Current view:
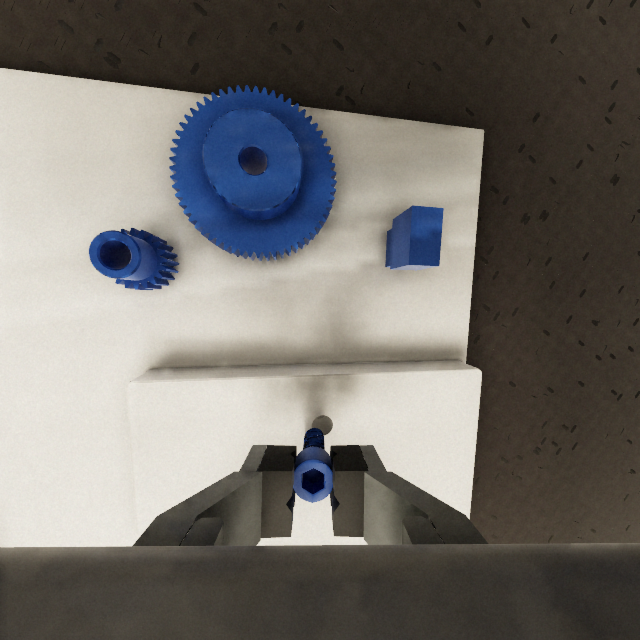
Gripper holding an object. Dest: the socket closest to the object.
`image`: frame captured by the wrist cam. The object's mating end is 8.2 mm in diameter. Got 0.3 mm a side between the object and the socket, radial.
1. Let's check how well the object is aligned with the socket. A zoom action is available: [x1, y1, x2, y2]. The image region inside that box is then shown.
[250, 400, 370, 520]
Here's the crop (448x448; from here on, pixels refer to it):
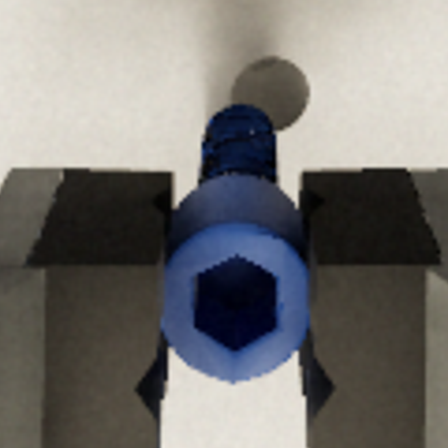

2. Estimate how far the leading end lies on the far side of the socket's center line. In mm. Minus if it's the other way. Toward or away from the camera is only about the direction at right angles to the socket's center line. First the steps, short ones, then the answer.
Leading end at (239, 138), socket at (270, 95)
Gap along the axis ≈ 2.1 mm
Pushed straight in, it lands at (237, 128)
Its miss has a component of 21.6 px further from the camera
Scale that way ≈ 8.14 px/mm
Offset = 21.6 / 8.14 = 2.7 mm
Answer: +2.7

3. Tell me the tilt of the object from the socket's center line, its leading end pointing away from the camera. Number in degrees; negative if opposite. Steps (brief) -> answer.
If it were straight, the object would be seen about 33° from end-on
It's seen about 24° from end-on
Its back end leans 33 - 24 = 9° nearer to the camera, so its leading end points further from the camera
Answer: +9

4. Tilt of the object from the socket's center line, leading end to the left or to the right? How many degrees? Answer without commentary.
6° right
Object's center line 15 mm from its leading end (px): (237, 211)
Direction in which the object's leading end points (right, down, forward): [-0.01, 0.03, 1.00]
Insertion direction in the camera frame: [-0.14, -0.10, 0.98]
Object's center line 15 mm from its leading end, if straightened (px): (258, 231)
